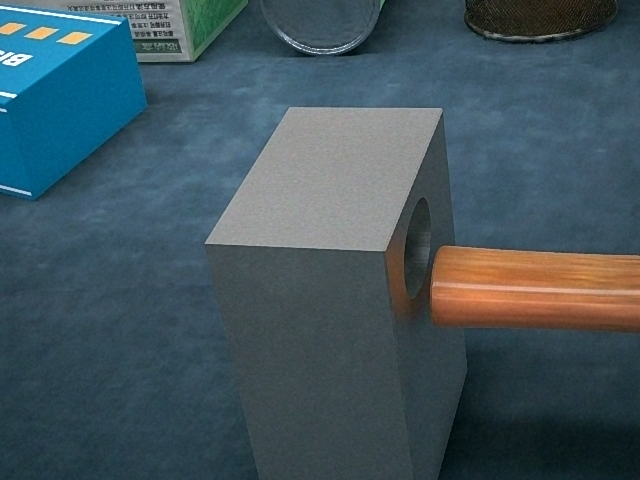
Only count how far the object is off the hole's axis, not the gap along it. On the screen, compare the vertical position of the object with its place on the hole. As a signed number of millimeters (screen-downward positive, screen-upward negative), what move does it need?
-10.8 mm

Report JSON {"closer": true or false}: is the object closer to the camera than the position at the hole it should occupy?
{"closer": false}

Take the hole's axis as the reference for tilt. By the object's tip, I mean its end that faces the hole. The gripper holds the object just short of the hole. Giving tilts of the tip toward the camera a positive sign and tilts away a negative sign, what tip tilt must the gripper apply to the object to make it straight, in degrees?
-5°
